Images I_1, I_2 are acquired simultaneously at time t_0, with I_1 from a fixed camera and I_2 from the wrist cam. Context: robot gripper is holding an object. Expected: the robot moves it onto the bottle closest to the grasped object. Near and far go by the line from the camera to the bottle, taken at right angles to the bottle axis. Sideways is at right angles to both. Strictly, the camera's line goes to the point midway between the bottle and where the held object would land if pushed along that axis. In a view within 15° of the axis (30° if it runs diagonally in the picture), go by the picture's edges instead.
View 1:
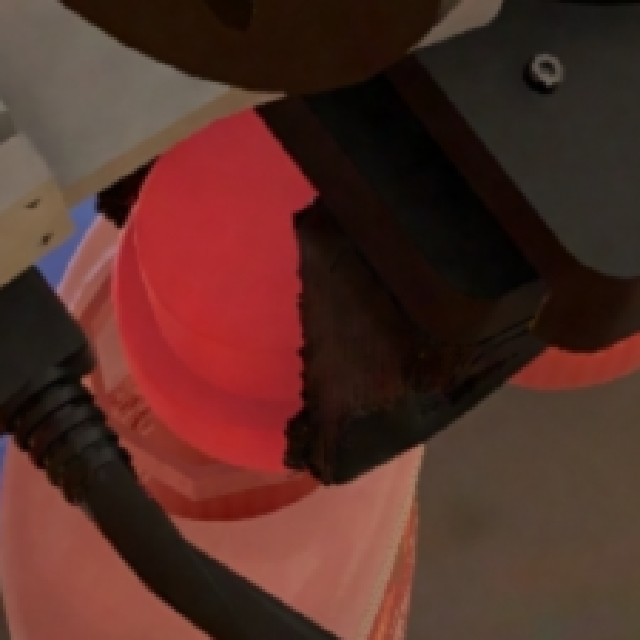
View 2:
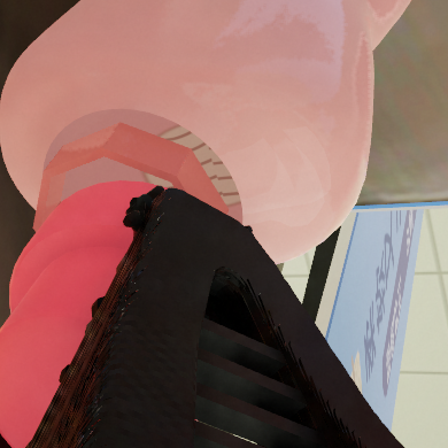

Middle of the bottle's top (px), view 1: [218, 345]
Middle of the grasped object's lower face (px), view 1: [288, 310]
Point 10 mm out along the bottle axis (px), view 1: [218, 317]
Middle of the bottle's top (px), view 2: [120, 233]
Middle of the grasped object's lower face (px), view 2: [144, 286]
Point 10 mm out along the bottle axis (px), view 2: [96, 275]
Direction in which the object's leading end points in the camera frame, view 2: [0.30, -0.33, 0.89]
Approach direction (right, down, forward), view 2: [0.31, -0.42, 0.85]
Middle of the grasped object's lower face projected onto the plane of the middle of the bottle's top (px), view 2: [151, 271]
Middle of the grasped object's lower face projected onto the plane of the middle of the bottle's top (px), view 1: [288, 320]
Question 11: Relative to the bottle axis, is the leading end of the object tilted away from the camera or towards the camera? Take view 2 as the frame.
Away
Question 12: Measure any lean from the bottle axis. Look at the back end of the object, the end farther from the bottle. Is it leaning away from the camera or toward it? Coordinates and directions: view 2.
Toward it
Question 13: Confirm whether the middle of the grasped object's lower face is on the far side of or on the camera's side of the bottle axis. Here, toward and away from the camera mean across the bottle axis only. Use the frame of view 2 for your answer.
Far side
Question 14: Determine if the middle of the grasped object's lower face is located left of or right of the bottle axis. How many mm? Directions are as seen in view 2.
Right, 7 mm
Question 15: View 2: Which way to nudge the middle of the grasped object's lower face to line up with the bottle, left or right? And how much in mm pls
Left, 7 mm
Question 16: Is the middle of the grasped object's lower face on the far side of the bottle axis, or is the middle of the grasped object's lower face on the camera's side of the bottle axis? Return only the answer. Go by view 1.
Far side
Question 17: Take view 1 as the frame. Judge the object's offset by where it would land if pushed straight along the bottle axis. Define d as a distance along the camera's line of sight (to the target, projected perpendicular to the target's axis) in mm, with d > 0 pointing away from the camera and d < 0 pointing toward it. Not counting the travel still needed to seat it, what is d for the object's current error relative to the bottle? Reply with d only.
3
